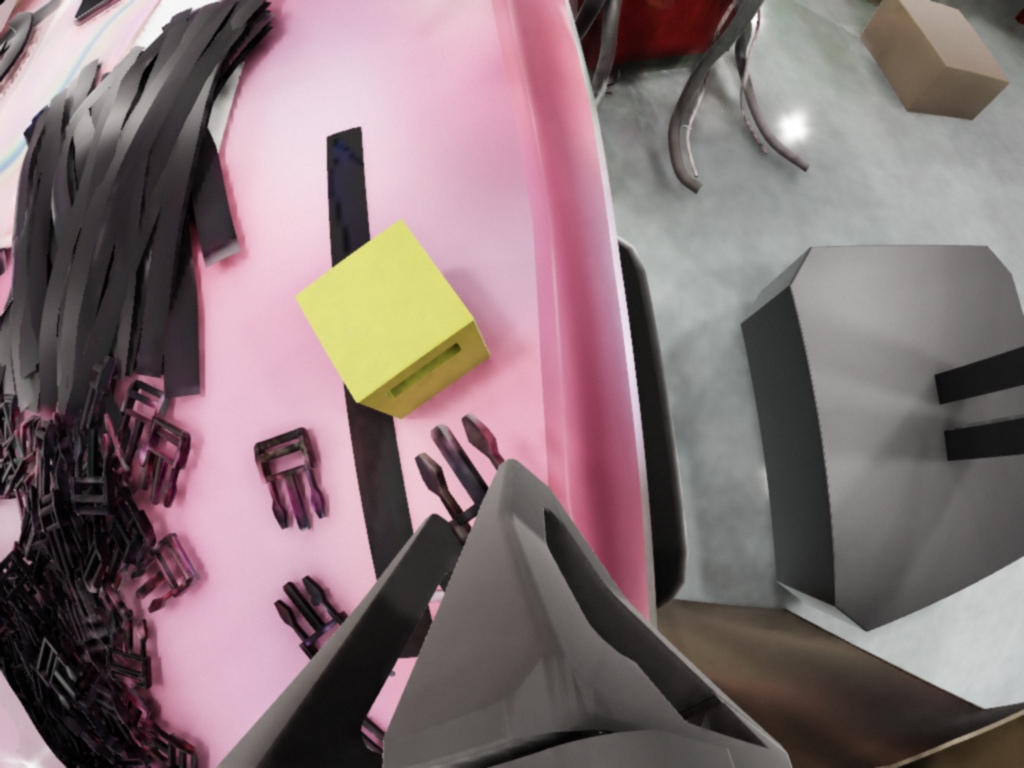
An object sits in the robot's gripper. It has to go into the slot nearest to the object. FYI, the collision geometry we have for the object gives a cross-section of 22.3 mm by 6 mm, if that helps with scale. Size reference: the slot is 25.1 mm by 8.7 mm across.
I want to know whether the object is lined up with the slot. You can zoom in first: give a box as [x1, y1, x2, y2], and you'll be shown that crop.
[190, 230, 530, 570]
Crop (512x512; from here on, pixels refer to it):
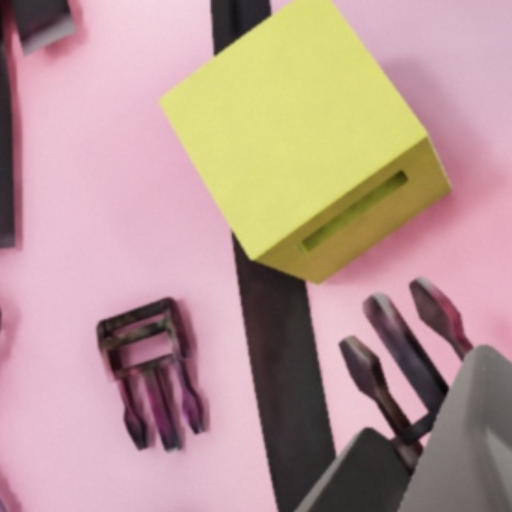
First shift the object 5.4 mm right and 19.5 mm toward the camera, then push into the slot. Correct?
No. That move goes the wrong way. Swing the object's tail end 3° away from the camera, pivoting on its leading end. Turn it 21° clockwise, as seen from its tail end. Move the object 5.4 mm right and 19.5 mm away from the camera. Then slide it straight in.
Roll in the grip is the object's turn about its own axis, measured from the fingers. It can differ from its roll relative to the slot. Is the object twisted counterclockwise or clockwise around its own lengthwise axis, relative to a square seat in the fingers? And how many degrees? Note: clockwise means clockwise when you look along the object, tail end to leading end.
counterclockwise, 2°
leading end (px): (371, 297)
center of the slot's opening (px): (352, 213)
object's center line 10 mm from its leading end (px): (405, 349)
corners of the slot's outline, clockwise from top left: (292, 247), (401, 169), (409, 180), (306, 254)
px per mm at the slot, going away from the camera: 1.5
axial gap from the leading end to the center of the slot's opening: 19.5 mm
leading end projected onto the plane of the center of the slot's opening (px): (307, 201)
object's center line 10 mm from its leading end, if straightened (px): (406, 349)
